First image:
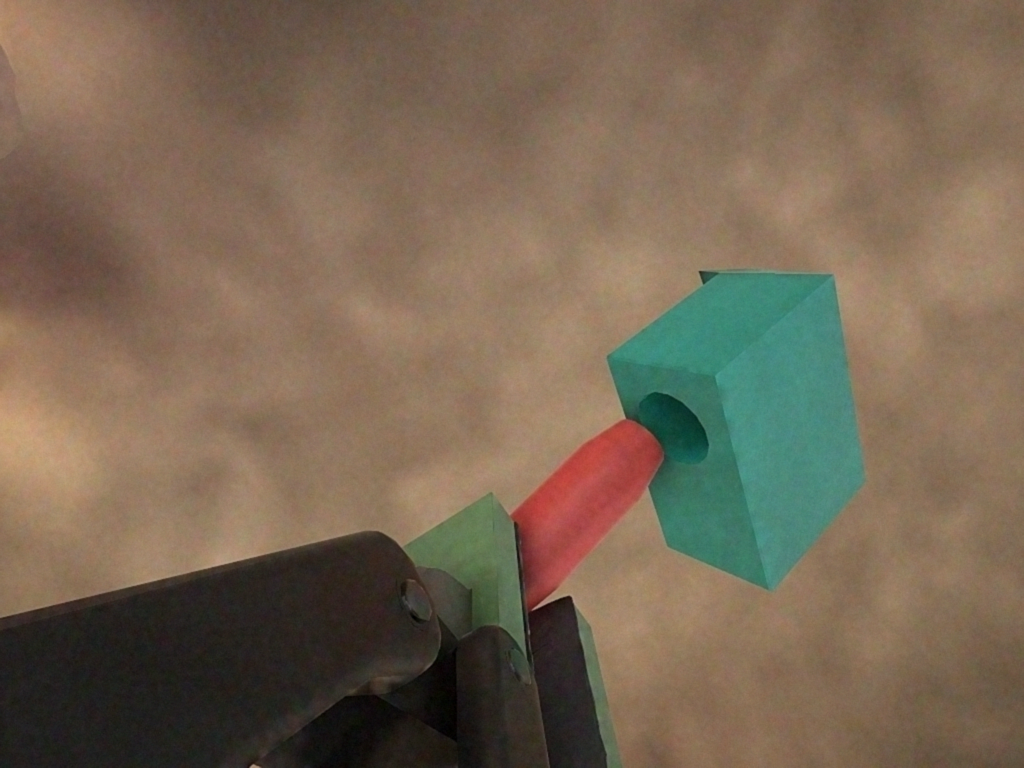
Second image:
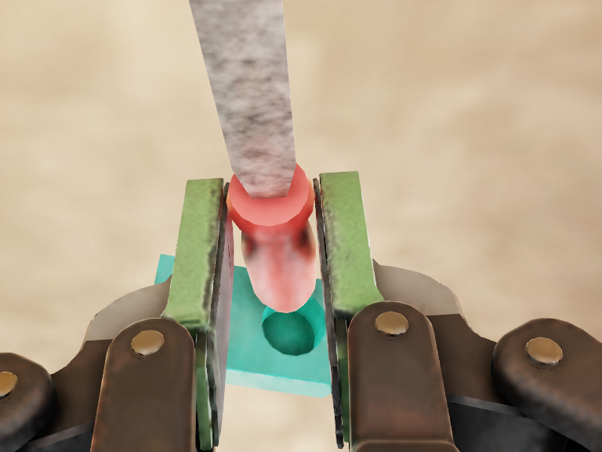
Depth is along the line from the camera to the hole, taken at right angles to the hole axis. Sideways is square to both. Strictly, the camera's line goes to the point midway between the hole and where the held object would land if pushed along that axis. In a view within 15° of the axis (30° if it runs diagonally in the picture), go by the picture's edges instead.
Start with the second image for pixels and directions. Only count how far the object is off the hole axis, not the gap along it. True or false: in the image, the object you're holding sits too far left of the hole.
True
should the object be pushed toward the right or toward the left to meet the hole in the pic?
toward the right
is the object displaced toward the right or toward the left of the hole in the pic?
toward the left
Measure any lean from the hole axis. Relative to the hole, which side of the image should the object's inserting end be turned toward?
Left
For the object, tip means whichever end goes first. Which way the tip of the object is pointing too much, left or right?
It points too much to the right.
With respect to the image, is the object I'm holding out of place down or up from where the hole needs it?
up
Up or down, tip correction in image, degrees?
Up 3°
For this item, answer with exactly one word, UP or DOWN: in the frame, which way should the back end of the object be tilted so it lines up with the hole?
DOWN
